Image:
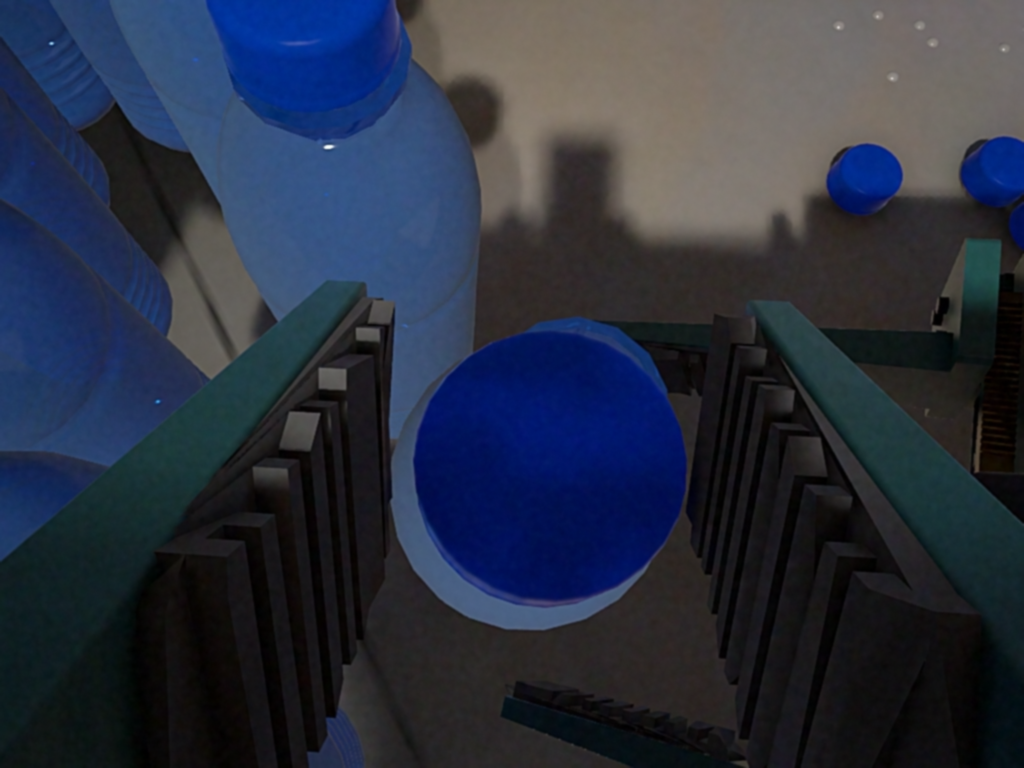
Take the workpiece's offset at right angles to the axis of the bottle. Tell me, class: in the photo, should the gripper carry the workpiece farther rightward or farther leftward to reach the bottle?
It should carry it farther rightward.
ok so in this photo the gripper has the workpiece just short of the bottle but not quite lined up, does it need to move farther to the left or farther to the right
farther to the right
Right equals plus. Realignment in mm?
5.4 mm
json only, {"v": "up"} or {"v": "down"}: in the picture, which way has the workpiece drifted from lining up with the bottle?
{"v": "down"}
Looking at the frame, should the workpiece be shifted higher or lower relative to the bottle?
Higher
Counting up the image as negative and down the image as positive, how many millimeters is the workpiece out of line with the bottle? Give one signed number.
+10.7 mm
